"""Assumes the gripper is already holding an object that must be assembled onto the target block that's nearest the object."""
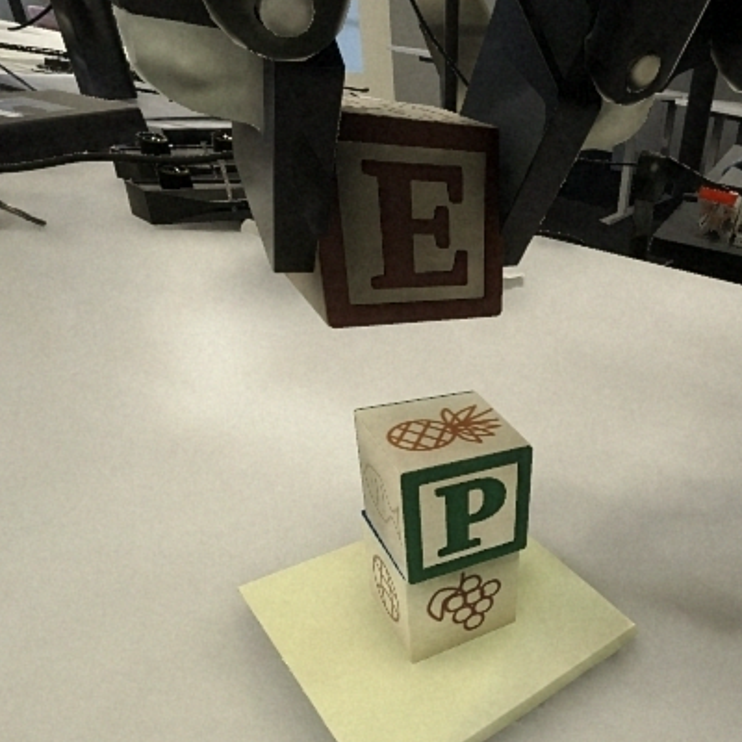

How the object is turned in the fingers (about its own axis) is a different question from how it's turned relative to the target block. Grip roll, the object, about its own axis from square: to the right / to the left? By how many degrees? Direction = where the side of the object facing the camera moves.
Left, 0.8 deg

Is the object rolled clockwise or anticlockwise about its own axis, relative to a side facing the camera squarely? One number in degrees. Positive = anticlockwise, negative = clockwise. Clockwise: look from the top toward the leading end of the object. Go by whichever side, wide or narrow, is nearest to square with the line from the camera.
18.0

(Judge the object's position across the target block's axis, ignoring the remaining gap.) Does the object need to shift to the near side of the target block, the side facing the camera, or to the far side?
far

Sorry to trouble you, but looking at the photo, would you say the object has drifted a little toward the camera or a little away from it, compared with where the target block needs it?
toward
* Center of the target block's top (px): (442, 427)
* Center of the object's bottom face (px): (391, 295)
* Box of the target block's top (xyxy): [351, 389, 534, 476]
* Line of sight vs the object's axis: 72.8 deg
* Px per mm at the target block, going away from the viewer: 2.2
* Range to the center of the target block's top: 14.6 cm
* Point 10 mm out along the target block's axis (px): (441, 385)
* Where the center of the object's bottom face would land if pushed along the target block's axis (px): (402, 441)
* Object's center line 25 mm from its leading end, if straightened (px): (380, 139)
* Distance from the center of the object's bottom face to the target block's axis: 10.4 mm
